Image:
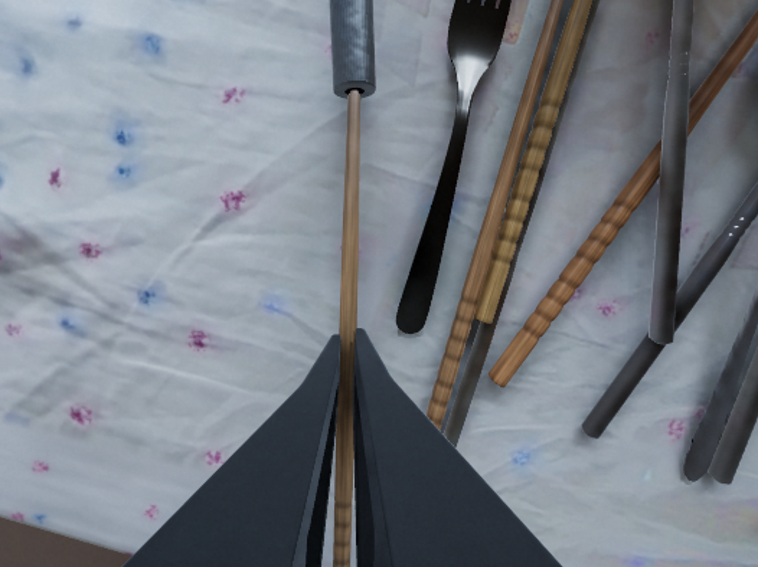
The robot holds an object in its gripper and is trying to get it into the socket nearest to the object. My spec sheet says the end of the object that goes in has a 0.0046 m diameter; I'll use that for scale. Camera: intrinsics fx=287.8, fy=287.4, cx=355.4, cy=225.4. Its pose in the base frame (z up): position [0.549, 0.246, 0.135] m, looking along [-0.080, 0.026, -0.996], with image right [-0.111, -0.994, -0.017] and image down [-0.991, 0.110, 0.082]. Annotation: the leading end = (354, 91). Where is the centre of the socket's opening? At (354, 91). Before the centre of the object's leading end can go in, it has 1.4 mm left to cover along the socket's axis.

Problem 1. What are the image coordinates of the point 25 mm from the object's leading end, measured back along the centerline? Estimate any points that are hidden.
(352, 173)
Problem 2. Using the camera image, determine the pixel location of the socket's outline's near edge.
(354, 87)
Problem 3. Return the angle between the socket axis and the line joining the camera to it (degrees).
69.6
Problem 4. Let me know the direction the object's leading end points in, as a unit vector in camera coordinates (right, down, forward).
[0.03, -0.99, -0.16]
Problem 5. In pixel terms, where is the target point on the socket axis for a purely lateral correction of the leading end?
(354, 96)
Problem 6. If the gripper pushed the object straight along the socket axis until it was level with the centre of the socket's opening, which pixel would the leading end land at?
(354, 86)
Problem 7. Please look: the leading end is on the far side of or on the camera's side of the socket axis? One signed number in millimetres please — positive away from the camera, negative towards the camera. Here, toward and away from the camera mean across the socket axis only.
-4
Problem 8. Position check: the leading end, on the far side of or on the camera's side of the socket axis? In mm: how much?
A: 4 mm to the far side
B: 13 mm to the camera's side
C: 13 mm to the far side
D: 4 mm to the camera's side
D
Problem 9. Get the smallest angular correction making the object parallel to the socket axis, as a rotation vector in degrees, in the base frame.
[0, 4, 4]
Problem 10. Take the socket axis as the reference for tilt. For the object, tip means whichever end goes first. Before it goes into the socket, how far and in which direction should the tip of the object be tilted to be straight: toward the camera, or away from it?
4.5° away from the camera
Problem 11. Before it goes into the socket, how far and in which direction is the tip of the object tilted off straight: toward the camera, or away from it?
4.5° toward the camera
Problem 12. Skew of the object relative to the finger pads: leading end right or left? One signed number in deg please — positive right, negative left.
-0.9
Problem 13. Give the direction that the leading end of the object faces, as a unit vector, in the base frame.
[0.99, -0.14, 0.08]
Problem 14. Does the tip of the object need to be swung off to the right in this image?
No.
